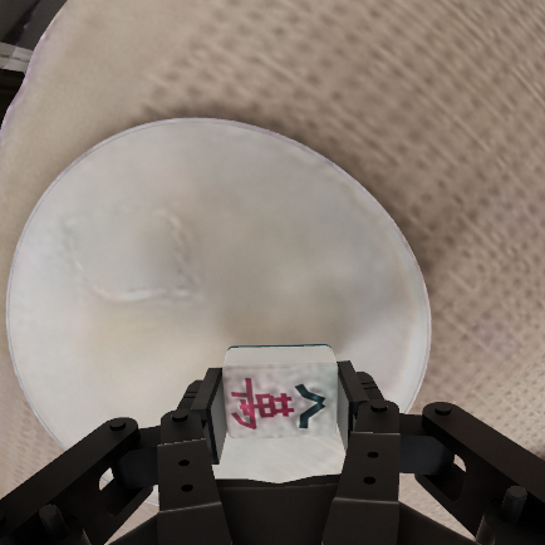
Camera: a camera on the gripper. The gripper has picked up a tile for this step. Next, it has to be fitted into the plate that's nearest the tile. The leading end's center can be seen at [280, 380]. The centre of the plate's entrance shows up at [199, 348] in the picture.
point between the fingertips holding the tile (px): [280, 392]
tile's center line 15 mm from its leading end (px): [281, 399]
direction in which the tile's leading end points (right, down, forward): [-0.01, -0.26, 0.96]
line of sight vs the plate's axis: 32°
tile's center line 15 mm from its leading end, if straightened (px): [281, 403]
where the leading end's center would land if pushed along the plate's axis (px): [279, 358]
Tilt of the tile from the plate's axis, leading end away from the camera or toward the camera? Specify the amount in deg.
away, 7°
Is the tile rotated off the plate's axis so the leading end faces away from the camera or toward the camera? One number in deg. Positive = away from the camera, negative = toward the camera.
7
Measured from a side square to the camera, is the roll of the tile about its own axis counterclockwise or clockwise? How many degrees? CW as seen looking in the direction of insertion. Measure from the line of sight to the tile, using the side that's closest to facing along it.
clockwise, 1°
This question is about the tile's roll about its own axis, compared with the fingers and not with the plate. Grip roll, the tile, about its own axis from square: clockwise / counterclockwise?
clockwise
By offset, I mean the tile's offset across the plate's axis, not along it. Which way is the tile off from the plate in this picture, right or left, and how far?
Right, 36 mm
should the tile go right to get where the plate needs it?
no
